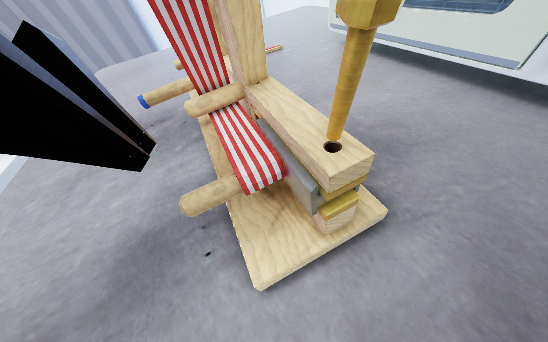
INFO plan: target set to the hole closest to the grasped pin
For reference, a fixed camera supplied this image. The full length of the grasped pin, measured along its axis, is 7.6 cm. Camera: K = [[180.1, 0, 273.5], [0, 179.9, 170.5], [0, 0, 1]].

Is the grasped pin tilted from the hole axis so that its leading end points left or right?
left

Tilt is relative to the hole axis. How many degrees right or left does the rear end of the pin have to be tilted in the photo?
6° left.
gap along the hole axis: 0.0053 m

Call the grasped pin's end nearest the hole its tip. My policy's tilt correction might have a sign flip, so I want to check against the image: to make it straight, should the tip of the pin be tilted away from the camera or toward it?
The tip should be tilted toward the camera.
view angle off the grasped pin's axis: 37 degrees
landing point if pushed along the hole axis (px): [332, 146]
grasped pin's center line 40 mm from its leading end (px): [362, 26]
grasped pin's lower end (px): [332, 136]
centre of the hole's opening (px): [332, 146]
